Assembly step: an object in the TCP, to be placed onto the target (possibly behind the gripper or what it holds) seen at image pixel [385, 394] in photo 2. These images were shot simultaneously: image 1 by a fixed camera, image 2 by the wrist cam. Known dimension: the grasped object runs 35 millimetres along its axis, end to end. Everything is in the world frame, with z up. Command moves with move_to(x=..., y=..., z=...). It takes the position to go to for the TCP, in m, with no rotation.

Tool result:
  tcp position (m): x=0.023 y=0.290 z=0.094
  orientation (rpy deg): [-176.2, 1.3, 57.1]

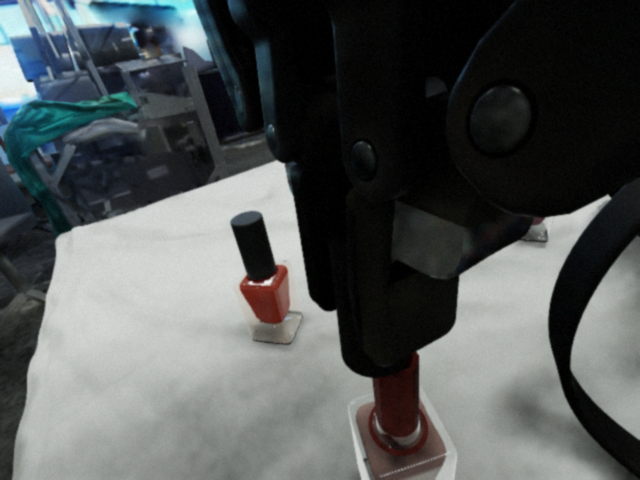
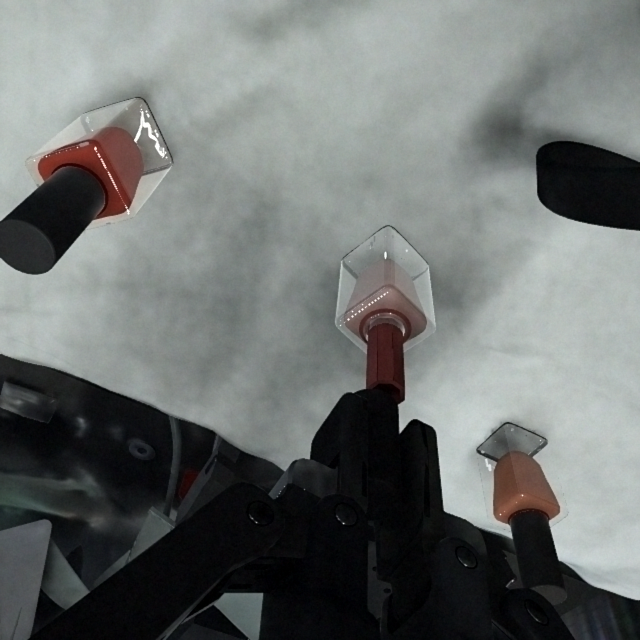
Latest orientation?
[-176.2, 1.3, 57.1]
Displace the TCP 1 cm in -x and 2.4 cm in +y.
move_to(x=0.013, y=0.314, z=0.094)
